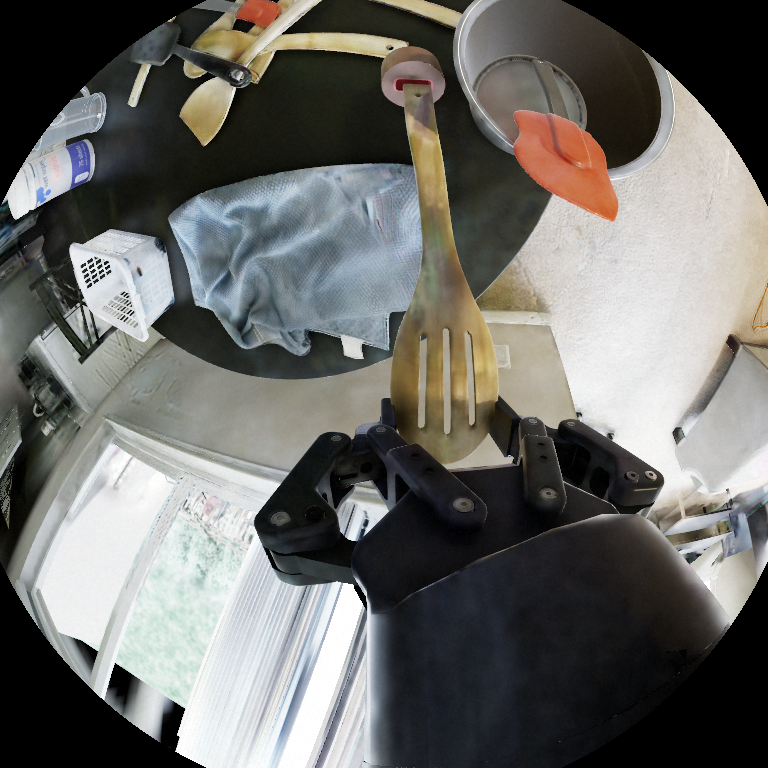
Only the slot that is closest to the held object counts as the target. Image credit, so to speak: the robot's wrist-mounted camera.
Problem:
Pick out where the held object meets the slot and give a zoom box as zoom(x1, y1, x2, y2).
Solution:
zoom(360, 50, 470, 160)
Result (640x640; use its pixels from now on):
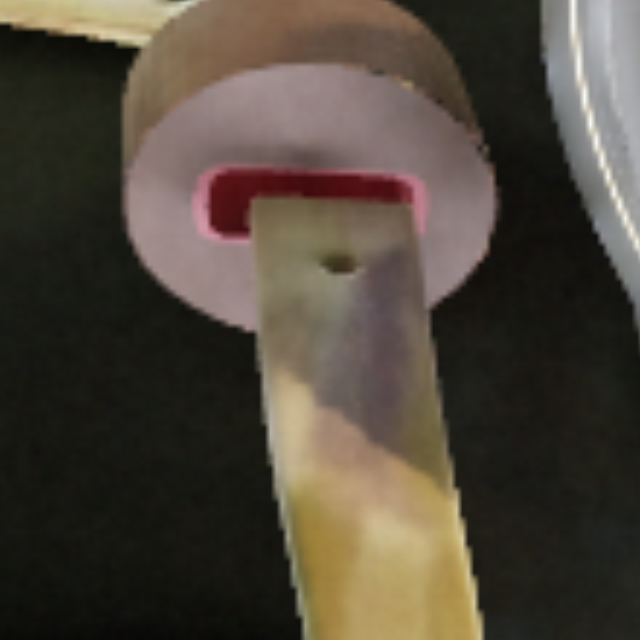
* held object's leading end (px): [331, 210]
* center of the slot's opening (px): [310, 206]
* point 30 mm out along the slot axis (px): [323, 296]
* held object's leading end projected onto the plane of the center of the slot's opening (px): [330, 204]
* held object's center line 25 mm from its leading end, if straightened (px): [343, 284]

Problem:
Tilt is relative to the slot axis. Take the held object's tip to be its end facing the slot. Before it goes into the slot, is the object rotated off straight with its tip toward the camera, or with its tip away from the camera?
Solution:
It's rotated with its tip toward the camera.

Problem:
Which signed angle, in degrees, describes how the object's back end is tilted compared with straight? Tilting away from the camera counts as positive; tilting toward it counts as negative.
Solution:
+4°

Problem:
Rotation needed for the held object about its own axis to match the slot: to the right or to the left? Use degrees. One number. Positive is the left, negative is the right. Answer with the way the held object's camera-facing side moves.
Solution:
0
